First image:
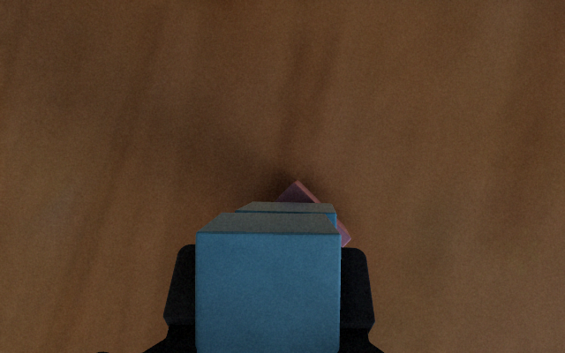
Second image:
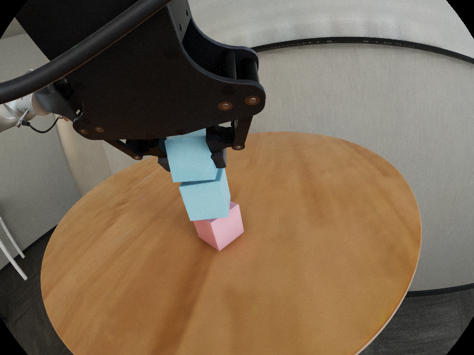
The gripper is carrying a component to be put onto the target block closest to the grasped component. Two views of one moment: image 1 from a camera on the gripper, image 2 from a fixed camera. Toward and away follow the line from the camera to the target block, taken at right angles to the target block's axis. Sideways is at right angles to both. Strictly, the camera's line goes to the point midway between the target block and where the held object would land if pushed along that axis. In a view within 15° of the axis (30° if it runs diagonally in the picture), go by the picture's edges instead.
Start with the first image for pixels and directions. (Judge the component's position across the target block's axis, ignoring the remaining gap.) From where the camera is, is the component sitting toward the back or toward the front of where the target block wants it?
back
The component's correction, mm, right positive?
2.8 mm
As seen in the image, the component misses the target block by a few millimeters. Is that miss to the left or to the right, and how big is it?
To the left, 2.8 mm
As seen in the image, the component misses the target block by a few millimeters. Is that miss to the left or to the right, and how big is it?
To the left, 2.8 mm
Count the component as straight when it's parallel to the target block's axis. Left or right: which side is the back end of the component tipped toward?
Right
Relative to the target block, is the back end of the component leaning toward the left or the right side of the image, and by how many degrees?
Toward the right side, 4 degrees
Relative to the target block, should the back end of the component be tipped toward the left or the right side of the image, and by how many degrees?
Toward the left side, 4 degrees
